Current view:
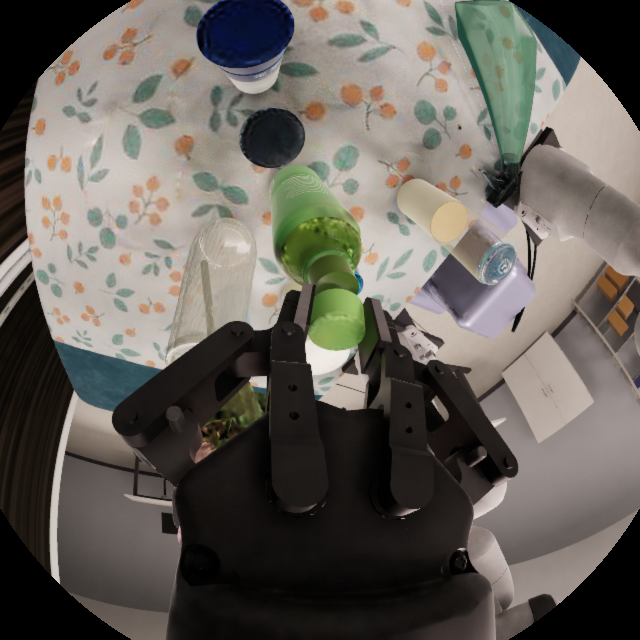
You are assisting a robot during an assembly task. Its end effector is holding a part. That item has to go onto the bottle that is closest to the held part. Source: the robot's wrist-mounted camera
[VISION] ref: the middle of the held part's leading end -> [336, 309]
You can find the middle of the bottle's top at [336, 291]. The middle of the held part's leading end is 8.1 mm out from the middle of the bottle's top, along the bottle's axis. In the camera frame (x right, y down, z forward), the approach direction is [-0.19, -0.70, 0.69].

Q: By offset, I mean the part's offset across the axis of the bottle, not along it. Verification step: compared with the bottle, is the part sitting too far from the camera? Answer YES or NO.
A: YES
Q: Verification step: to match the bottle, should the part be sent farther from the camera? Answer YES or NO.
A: NO
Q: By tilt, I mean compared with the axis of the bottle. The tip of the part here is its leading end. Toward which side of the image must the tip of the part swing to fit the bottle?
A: Left
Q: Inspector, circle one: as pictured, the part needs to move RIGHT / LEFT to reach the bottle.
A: Right
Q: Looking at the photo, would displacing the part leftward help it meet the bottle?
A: No
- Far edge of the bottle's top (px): [341, 307]
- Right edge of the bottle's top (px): [358, 283]
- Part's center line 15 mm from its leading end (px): [336, 330]
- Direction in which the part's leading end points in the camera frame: [0.04, -0.72, 0.69]
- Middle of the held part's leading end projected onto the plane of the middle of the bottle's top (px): [332, 299]
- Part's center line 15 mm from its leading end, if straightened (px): [343, 329]
